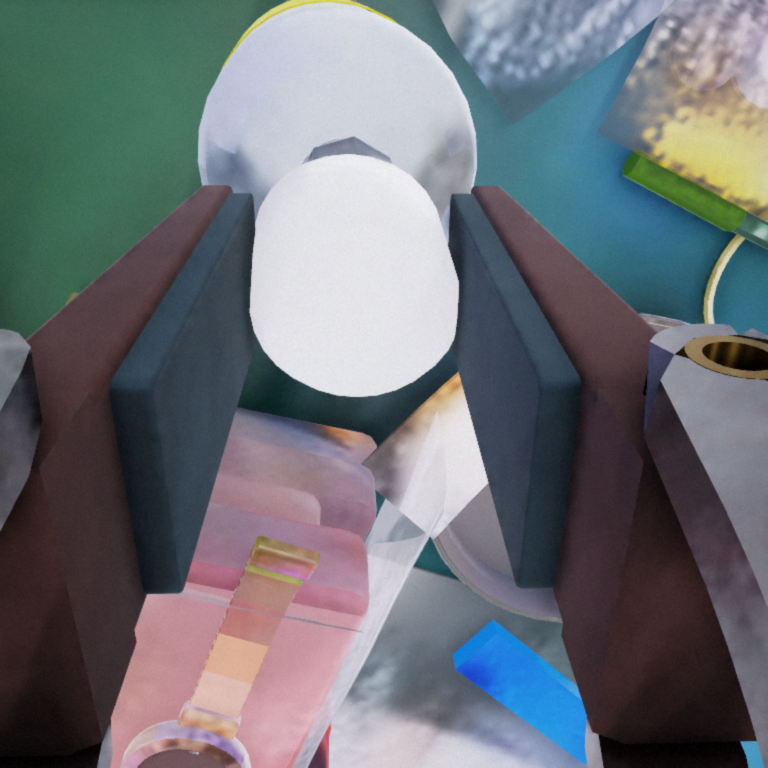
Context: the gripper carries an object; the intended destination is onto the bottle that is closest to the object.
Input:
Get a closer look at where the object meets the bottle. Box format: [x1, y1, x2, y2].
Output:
[230, 90, 610, 470]
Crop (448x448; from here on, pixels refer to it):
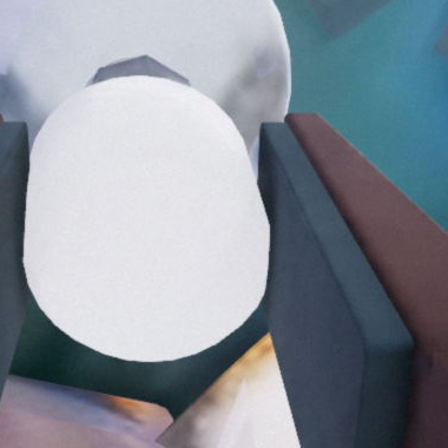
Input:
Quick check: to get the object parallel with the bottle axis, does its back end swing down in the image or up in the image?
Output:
up
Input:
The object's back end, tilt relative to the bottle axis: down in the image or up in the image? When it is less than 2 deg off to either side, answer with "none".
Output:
down
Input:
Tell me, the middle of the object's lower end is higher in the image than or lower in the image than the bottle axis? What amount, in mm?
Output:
3.7 mm higher
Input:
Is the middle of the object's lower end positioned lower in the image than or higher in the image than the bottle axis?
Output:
higher
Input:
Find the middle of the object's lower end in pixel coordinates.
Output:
(140, 184)
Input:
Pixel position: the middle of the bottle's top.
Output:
(138, 136)
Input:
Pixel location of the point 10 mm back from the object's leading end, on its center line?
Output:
(140, 224)
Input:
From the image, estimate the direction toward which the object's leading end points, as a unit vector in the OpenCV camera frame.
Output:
[-0.04, -0.62, 0.79]
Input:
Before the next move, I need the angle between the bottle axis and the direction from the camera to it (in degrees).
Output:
12
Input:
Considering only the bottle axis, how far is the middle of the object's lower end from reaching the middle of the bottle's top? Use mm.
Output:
Can't tell exactly from nearly end-on: probably 39 to 57 mm. A look from the side would settle it.
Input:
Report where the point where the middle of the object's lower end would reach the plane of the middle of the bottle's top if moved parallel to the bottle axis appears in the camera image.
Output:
(137, 114)
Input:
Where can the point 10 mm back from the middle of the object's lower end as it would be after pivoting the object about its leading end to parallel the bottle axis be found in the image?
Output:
(141, 206)
